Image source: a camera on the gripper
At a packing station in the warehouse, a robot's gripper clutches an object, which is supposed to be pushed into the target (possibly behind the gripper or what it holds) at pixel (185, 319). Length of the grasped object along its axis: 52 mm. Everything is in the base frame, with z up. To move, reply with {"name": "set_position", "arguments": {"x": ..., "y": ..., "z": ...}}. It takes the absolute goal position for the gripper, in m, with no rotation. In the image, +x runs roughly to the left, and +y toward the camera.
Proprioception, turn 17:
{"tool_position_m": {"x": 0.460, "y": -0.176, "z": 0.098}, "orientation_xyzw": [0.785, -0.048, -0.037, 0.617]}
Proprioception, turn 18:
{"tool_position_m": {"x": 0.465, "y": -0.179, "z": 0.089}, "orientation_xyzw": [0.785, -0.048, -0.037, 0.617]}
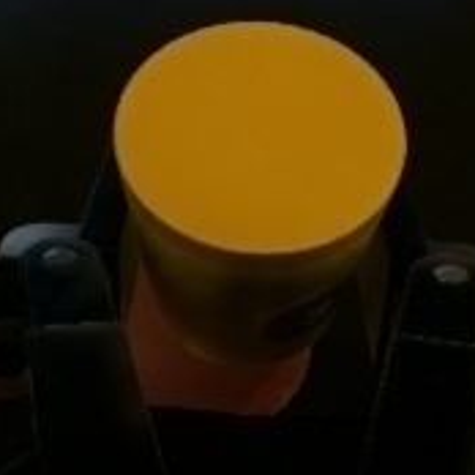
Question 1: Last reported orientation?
[0.785, -0.048, -0.037, 0.617]

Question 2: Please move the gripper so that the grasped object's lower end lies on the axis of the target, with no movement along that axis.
{"name": "set_position", "arguments": {"x": 0.477, "y": -0.182, "z": 0.089}}

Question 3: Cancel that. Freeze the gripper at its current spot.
{"name": "set_position", "arguments": {"x": 0.465, "y": -0.179, "z": 0.089}}
